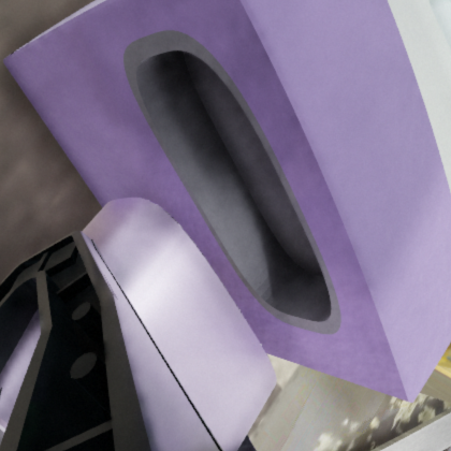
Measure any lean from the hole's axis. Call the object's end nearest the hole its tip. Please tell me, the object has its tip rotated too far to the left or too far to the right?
Too far to the left.
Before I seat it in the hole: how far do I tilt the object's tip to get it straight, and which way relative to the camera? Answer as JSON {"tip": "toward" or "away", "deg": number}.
{"tip": "toward", "deg": 7}
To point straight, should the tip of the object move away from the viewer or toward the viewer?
toward
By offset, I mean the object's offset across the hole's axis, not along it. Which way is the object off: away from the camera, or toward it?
away
